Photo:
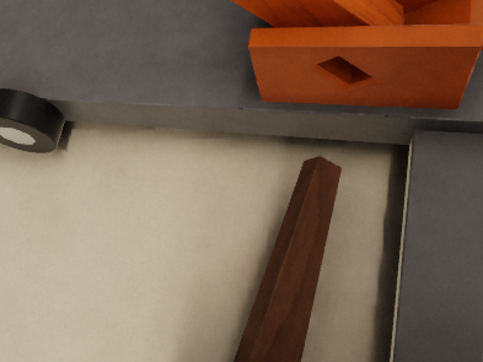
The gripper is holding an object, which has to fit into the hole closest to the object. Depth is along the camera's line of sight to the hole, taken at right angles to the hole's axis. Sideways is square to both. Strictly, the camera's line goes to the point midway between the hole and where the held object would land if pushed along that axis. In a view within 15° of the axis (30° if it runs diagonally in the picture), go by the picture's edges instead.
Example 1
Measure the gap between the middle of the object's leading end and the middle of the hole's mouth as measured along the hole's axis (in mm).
16.3 mm
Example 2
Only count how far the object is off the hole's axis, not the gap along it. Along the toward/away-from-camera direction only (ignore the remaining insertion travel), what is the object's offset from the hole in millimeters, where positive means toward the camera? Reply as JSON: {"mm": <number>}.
{"mm": -1.6}
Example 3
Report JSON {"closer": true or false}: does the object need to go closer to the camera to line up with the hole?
{"closer": true}
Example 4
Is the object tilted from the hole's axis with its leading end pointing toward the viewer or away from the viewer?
Away
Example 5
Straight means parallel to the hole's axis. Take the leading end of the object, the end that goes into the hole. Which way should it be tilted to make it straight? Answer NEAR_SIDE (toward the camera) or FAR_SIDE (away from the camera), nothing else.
NEAR_SIDE
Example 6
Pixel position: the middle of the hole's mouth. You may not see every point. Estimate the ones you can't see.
(343, 73)
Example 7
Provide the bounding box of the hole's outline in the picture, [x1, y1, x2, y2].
[313, 58, 373, 87]
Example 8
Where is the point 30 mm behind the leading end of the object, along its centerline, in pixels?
(274, 336)
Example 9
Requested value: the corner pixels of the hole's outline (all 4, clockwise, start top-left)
(313, 67), (338, 58), (373, 79), (348, 87)
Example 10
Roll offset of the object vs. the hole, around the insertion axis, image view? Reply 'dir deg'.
ccw 9
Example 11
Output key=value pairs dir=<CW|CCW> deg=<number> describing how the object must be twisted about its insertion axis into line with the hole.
dir=CW deg=9
